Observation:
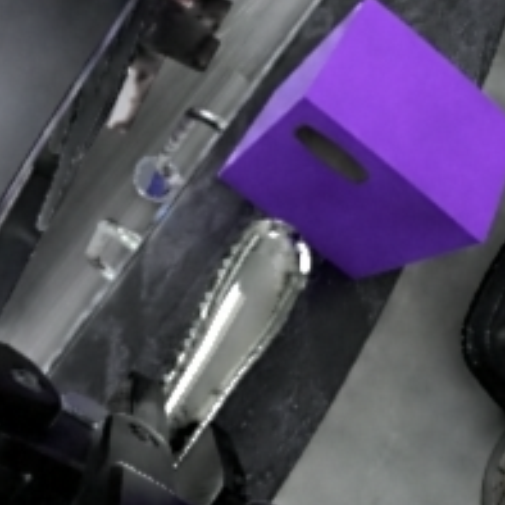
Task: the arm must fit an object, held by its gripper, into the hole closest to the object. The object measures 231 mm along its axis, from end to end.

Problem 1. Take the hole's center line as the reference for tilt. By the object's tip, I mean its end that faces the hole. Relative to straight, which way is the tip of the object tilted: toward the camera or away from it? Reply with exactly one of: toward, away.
away
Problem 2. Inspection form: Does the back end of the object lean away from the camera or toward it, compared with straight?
The back end leans 6° toward the camera.
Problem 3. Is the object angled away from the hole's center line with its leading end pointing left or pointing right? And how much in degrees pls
Left, 1 degree
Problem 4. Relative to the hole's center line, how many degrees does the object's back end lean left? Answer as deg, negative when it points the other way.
-1
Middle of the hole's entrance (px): (331,154)
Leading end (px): (288,230)
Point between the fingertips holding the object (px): (155,436)
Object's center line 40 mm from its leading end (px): (206,367)
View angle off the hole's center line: 58 degrees
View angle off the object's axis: 60 degrees
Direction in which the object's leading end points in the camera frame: [0.52, -0.70, 0.48]
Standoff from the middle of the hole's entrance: 0.0253 m
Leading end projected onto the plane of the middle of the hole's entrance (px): (332,154)
